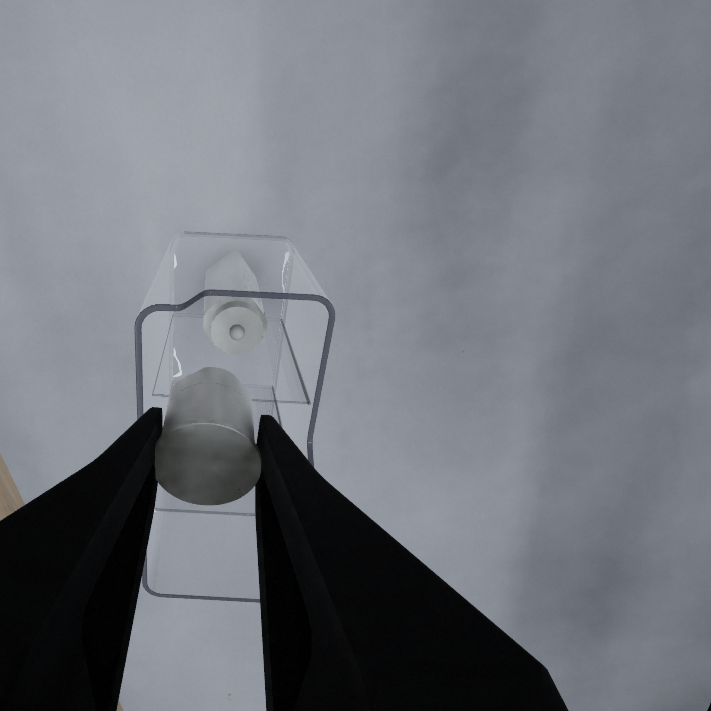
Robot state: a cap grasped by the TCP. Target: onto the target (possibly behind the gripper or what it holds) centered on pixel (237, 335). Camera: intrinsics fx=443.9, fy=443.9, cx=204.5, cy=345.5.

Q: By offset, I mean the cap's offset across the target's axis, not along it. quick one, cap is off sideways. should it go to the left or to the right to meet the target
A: to the right
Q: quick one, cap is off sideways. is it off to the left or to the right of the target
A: to the left
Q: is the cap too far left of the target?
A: yes
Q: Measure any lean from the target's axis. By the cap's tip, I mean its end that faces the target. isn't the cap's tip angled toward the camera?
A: yes
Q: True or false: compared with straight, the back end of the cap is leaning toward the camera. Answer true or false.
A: false
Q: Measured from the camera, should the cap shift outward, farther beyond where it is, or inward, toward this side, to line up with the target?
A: Inward
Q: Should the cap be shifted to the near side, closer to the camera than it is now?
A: Yes
